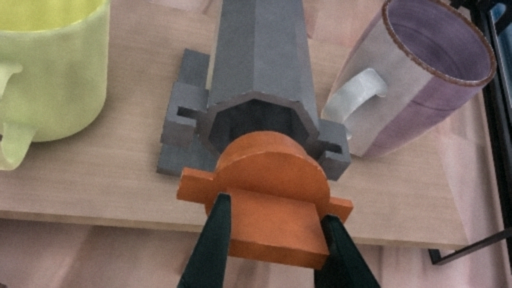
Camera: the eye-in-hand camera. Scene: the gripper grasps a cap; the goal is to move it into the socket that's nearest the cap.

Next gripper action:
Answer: Swing the cap's rear end 5° left and 14° farther from the camera, pivoting on its leading end. Move the cap 2 mm left and 5 mm closer to the camera. Then guide it straight in.
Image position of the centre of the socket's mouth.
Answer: (258, 137)
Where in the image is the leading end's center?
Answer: (262, 167)
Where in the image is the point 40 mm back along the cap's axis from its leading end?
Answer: (273, 240)
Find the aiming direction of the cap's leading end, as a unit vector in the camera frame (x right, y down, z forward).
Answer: [-0.08, -0.55, 0.83]
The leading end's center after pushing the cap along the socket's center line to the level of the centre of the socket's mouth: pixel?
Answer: (262, 144)
